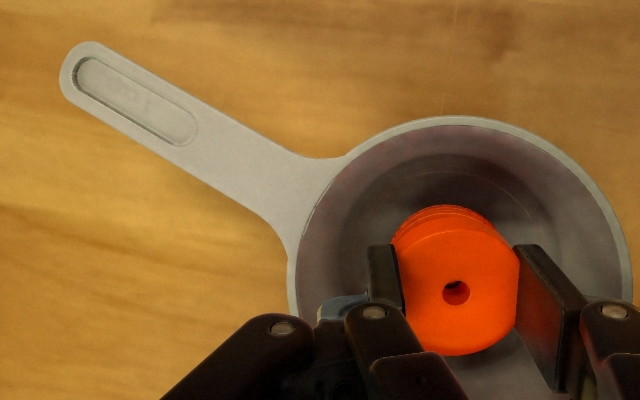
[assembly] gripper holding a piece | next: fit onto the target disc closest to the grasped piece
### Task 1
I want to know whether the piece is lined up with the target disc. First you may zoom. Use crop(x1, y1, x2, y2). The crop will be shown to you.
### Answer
crop(340, 150, 570, 380)
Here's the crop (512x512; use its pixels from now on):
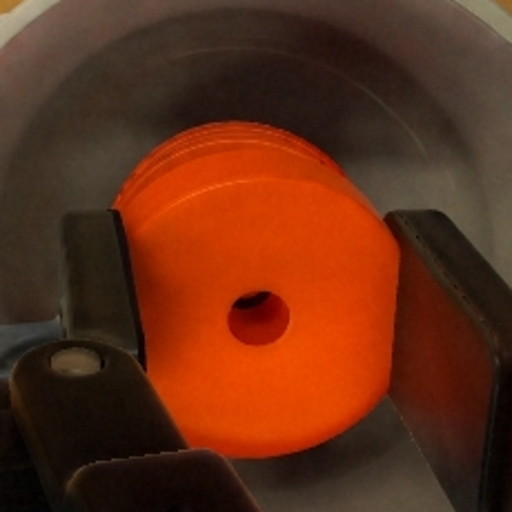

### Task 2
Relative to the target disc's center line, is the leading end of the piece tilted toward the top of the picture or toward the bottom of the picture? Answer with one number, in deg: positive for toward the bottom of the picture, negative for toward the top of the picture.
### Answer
-18.1

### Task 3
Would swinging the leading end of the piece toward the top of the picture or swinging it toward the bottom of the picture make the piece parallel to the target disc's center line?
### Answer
Down

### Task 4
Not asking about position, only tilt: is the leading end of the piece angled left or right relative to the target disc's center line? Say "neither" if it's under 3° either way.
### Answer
Left

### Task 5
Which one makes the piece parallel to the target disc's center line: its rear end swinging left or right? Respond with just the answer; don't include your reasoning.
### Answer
Left

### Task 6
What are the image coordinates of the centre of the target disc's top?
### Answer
(239, 275)

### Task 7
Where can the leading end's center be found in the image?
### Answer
(243, 286)

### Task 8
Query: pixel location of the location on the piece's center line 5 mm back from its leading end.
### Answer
(250, 305)

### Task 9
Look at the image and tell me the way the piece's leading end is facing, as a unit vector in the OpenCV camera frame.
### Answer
[0.04, -0.32, 0.95]

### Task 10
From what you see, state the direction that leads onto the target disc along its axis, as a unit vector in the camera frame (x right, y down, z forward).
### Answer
[0.18, -0.01, 0.98]

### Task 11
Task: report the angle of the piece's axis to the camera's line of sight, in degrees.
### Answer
27.8

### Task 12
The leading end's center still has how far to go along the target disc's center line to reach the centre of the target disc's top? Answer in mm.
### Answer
Unclear from nearly end-on: about 8 to 28 mm. A look from the side would settle it.

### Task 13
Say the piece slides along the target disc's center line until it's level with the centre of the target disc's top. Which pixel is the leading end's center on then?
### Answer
(240, 275)

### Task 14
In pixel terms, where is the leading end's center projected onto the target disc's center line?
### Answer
(242, 287)
